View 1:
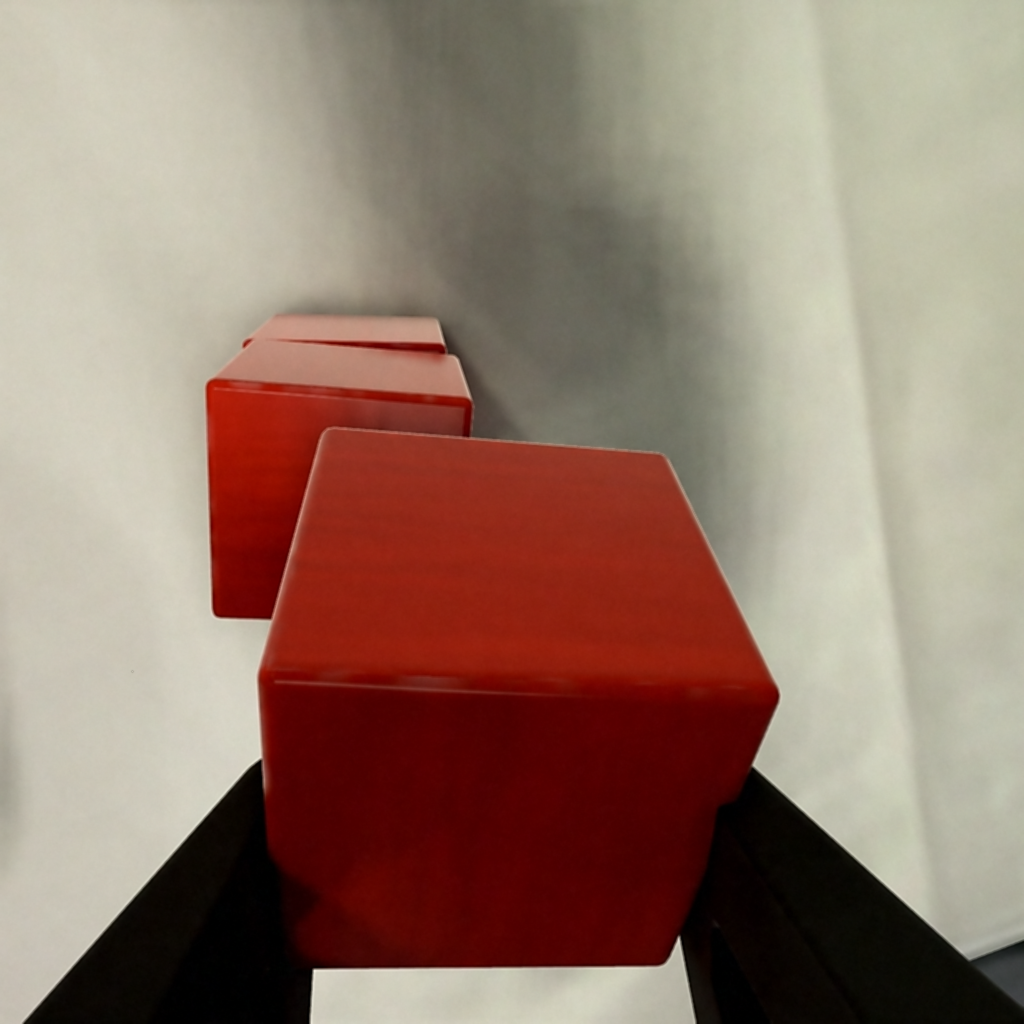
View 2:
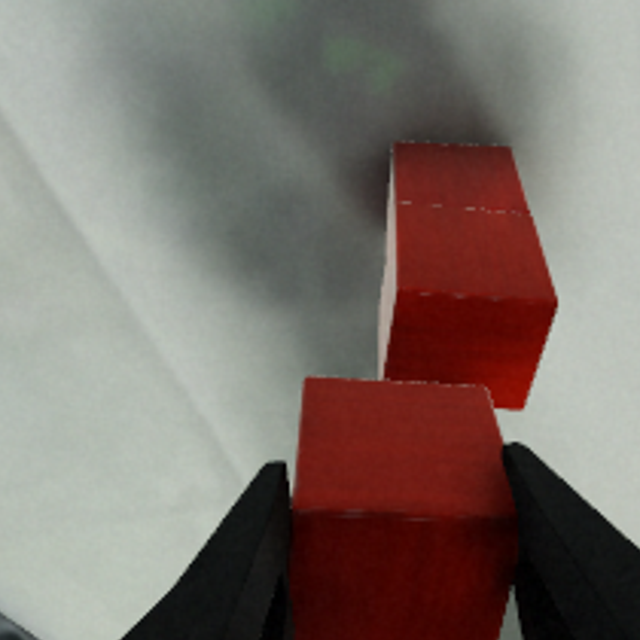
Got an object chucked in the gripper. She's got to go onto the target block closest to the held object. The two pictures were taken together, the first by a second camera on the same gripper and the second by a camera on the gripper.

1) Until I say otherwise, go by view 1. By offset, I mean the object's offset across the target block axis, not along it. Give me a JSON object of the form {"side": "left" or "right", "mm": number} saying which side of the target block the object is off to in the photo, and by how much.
{"side": "right", "mm": 15.8}
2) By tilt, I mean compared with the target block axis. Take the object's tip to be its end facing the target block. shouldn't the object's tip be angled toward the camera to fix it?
no
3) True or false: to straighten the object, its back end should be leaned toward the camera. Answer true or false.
true
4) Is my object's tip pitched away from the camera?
No.
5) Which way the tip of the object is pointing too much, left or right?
It points too much to the right.
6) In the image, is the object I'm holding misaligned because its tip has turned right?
Yes
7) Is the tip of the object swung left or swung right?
It's swung right.
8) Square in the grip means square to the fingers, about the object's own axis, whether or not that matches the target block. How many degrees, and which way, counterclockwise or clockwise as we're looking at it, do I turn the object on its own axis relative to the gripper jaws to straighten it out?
9 degrees counterclockwise
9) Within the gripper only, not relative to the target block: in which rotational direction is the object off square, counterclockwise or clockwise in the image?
Clockwise
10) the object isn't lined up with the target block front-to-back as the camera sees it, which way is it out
forward, toward the camera
